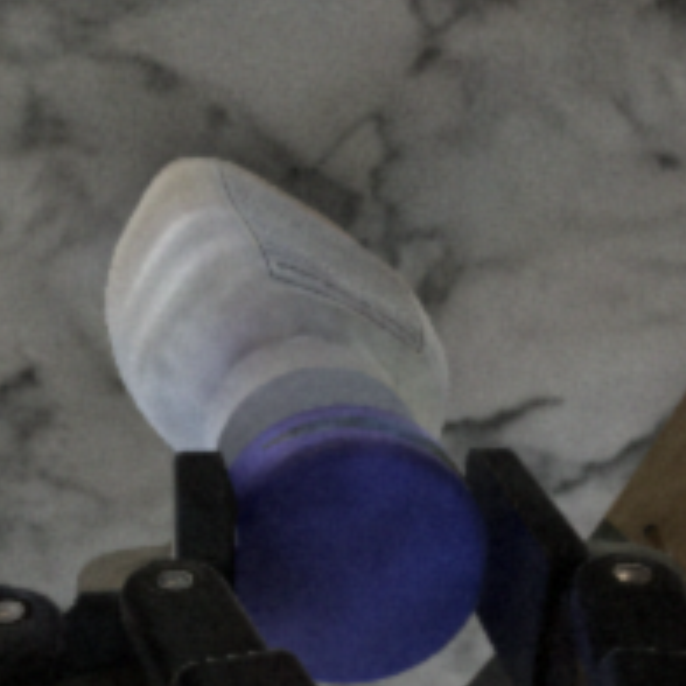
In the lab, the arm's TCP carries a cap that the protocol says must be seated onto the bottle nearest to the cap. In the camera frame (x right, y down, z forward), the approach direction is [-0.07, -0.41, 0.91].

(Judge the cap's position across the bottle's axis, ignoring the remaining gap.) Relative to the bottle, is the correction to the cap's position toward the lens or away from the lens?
Toward the lens
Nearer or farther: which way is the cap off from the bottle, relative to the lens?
Farther
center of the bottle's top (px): (319, 465)
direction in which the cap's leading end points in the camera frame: [-0.06, -0.41, 0.91]
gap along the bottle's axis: 18 mm
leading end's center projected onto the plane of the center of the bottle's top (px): (321, 473)
